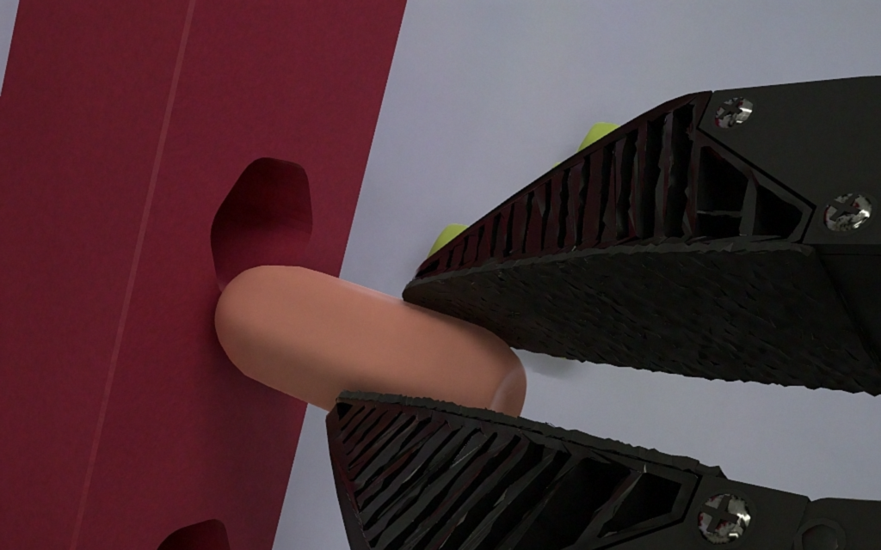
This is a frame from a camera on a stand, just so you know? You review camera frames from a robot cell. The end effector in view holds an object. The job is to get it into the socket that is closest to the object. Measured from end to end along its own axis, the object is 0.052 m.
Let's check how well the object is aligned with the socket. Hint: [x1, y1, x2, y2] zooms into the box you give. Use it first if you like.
[0, 0, 520, 520]
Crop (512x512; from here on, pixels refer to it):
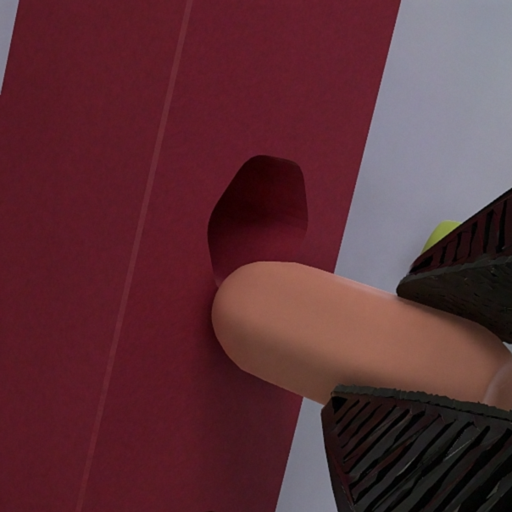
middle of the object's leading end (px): [238, 303]
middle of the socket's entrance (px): [261, 226]
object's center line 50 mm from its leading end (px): [485, 396]
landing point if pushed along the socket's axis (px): [232, 301]
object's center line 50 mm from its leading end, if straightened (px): [486, 401]
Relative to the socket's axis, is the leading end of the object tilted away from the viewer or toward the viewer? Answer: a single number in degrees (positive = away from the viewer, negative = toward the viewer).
1.0
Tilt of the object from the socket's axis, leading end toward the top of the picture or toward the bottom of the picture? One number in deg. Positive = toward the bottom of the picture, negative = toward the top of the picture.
0.8
